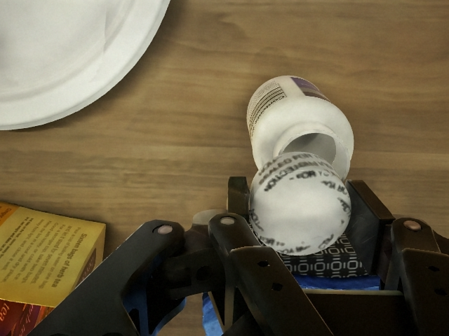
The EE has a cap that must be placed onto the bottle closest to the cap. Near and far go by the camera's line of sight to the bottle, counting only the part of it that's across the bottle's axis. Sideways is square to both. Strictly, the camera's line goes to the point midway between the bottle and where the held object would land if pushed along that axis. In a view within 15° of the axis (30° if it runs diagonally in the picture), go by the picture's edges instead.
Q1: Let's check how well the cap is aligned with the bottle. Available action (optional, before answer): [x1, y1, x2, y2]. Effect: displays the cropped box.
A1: [190, 80, 380, 270]
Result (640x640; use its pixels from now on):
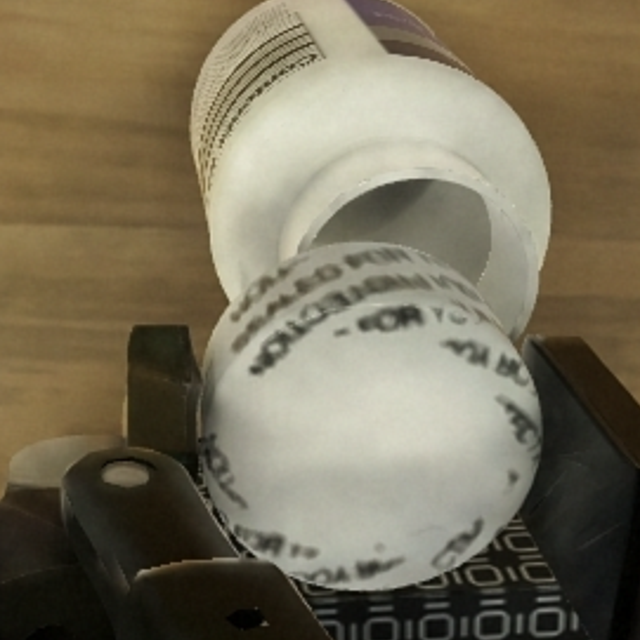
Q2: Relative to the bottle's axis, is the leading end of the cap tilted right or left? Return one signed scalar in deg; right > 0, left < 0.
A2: 1
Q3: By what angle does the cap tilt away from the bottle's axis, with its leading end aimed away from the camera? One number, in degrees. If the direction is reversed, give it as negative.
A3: -3
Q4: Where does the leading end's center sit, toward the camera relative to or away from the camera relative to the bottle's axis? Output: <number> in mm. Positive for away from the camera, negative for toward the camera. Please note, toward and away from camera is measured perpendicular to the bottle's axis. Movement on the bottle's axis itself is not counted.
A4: 6.8
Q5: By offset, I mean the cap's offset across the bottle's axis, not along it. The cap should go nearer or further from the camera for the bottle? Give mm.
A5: Nearer, 6.8 mm.
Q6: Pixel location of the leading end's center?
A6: [353, 379]
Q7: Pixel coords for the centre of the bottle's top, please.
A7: [413, 288]
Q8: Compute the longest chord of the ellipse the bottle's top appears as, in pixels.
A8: 257 px
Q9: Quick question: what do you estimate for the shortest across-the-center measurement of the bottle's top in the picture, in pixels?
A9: 228 px
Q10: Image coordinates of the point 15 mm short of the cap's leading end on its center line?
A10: [374, 443]
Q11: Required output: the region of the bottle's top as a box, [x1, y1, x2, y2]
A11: [286, 166, 540, 401]
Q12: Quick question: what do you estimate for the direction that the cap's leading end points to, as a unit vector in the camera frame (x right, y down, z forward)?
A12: [0.00, -0.43, 0.90]
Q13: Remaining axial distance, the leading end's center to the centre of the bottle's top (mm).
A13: 3.0 mm
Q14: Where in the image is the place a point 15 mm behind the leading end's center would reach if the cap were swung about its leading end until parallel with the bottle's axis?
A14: [374, 437]
